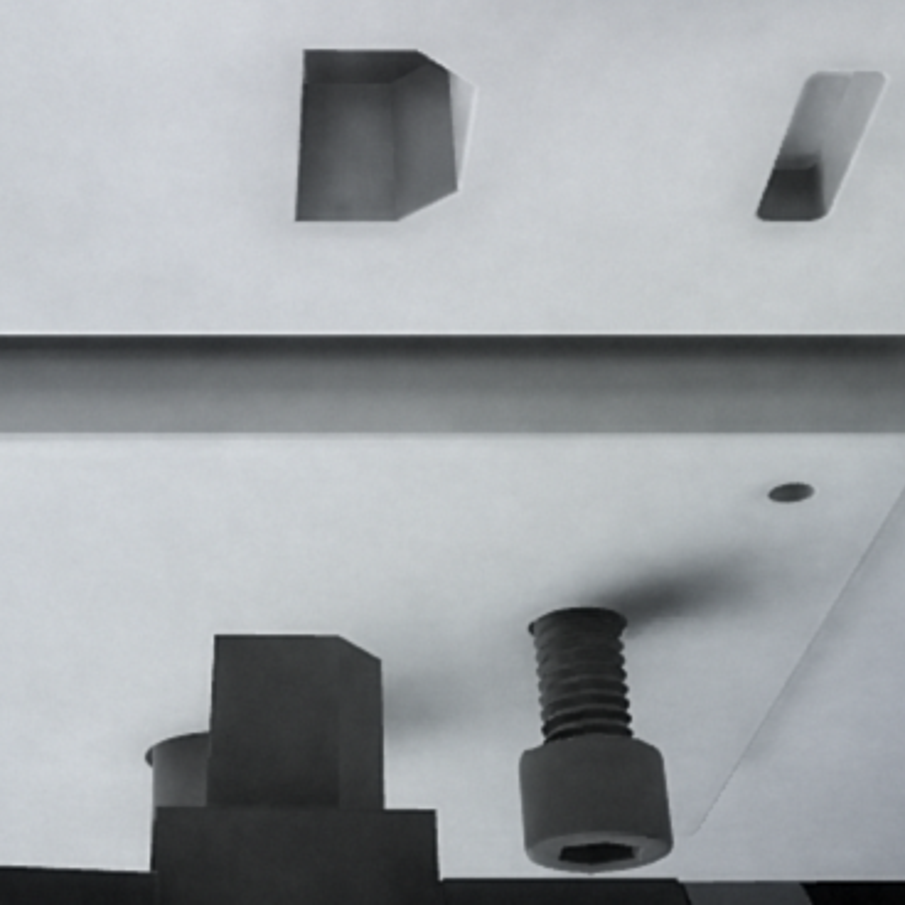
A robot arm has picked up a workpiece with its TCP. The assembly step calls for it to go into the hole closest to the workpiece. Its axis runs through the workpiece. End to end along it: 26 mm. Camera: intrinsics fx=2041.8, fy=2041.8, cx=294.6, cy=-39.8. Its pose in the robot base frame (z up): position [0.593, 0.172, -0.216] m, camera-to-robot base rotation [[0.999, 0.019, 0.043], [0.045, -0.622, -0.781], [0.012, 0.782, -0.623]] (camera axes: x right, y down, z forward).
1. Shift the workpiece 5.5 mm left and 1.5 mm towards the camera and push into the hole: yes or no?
No. That move goes the wrong way. Swing the workpiece's back end 14° away from the camera, pivoting on its leading end. Shift the workpiece 5.5 mm right and 1.5 mm towards the camera. Then guide it straight in.

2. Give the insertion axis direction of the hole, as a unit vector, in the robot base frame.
[0.00, 0.00, -1.00]

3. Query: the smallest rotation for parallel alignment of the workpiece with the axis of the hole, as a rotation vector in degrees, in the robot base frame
[13, 2, 0]

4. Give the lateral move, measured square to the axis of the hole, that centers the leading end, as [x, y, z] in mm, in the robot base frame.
[5.4, 1.9, 0.0]

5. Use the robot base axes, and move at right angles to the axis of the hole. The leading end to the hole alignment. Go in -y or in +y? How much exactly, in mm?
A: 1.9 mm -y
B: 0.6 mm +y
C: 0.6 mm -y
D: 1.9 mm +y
D
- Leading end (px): [298, 730]
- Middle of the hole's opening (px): [381, 143]
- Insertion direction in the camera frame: [-0.01, -0.78, 0.62]
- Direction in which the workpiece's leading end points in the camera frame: [0.01, -0.61, 0.79]
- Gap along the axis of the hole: 34.4 mm
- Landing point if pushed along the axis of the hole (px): [291, 159]
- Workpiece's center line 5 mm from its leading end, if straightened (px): [299, 833]
